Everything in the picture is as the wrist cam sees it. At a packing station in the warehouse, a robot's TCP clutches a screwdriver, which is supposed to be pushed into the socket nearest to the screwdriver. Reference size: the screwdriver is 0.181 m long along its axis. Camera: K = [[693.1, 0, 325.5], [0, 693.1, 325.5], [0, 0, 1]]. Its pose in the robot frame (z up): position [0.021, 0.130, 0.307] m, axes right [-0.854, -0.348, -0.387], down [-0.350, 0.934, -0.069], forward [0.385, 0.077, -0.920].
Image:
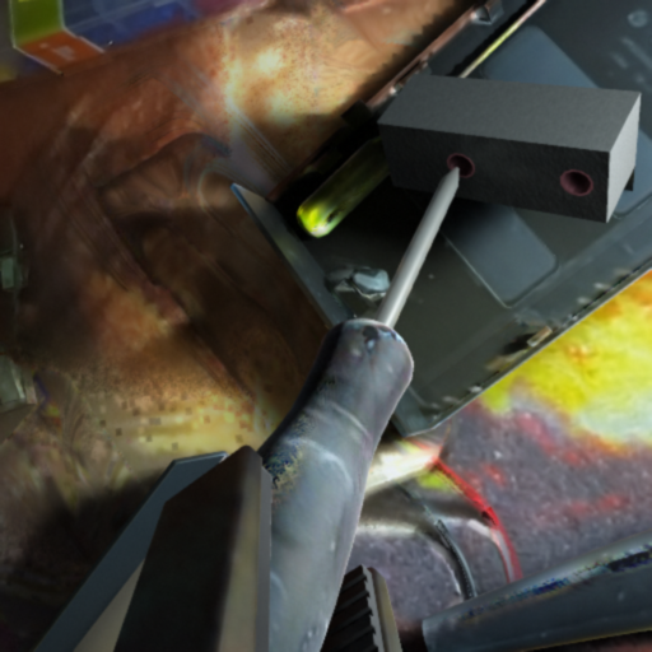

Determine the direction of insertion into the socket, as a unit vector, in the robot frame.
[0.00, -0.83, -0.55]

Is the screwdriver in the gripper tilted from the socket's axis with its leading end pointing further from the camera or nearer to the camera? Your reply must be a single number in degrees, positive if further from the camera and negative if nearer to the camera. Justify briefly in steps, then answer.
If it were straight, the screwdriver would be seen about 47° from end-on
It's seen about 36° from end-on
Its tail end leans 47 - 36 = 11° nearer to the camera, so its leading end points further from the camera
=> 11

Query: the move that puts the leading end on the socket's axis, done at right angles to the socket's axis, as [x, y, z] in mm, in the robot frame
[0.2, 1.0, -1.5]

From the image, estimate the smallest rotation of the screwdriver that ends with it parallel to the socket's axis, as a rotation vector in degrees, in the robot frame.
[-9, 5, -7]

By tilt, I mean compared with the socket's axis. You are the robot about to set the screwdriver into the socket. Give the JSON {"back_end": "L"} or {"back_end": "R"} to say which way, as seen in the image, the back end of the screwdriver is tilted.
{"back_end": "R"}

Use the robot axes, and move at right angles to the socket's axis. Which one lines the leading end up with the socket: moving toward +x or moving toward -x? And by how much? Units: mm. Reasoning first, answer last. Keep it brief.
Move to the right ≈ 0.5 mm, along [-0.92, 0.22, -0.33]
Move further from the camera ≈ 1.7 mm, along [0.39, 0.51, -0.77]
x: 0.5 × -0.92 + 1.7 × 0.39 = 0.2 mm
=> +x, 0.2 mm

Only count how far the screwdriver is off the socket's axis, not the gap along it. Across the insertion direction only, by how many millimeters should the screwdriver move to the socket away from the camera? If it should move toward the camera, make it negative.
+1.7 mm
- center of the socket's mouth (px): (460, 165)
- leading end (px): (456, 169)
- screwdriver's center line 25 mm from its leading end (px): (433, 216)
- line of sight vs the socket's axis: 47°
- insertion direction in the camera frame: [0.50, -0.74, 0.44]
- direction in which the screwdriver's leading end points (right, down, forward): [0.39, -0.68, 0.62]
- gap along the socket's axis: 3.7 mm
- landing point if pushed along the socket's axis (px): (461, 161)
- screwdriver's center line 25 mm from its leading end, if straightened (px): (420, 223)
